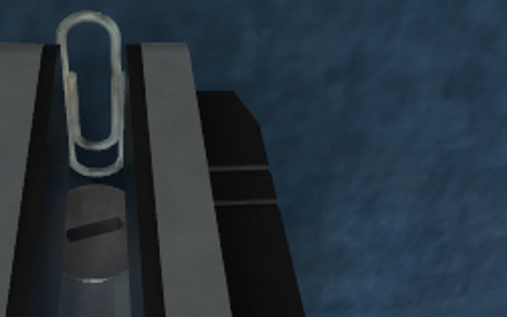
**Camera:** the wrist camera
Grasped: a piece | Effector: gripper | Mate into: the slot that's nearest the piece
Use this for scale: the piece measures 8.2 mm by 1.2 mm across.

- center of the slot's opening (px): (94, 229)
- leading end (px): (97, 175)
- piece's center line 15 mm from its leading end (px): (95, 101)
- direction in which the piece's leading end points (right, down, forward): [-0.01, 0.61, 0.79]
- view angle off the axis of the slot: 31.3°
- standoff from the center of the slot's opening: 15 mm
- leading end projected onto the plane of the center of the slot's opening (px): (100, 230)
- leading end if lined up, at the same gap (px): (90, 173)
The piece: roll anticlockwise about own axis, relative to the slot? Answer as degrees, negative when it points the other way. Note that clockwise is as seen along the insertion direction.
-14.9
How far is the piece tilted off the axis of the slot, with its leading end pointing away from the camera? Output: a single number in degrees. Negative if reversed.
-0.8
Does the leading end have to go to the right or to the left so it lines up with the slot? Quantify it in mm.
left, 1 mm
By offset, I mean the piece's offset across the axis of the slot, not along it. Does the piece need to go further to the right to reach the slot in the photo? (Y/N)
N
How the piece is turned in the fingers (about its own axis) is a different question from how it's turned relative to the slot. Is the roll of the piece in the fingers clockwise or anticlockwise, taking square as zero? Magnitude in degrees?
anticlockwise, 1.0°
